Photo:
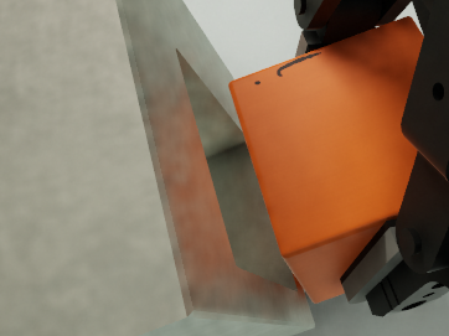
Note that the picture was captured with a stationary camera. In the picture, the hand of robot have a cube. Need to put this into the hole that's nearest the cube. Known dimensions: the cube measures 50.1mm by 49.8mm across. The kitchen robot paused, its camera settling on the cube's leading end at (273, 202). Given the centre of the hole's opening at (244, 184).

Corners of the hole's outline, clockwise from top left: (174, 45), (248, 140), (298, 292), (236, 266)
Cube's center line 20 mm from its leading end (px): (340, 178)
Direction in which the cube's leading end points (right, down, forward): [-0.94, 0.34, 0.02]
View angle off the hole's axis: 78.4°
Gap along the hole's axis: 2.8 mm
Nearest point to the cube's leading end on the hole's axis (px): (254, 180)
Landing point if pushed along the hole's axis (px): (264, 206)
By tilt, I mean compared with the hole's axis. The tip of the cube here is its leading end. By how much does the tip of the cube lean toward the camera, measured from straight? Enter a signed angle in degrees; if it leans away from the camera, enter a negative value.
4.9°
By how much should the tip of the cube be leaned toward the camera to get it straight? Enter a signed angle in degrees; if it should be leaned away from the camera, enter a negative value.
-4.9°
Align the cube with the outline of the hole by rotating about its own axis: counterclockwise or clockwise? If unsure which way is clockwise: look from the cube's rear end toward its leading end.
Counterclockwise
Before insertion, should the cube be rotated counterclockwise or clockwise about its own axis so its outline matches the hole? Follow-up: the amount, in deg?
Counterclockwise, 5.9°
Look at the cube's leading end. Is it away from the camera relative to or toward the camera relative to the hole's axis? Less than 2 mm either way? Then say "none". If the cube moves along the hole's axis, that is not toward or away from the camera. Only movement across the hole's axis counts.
Away
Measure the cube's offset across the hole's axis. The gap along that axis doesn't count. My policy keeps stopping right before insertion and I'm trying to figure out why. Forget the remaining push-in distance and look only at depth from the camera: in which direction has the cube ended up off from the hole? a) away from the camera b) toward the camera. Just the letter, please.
a
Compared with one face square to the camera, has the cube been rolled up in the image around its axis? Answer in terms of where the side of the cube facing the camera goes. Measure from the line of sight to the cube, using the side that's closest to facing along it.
Yes
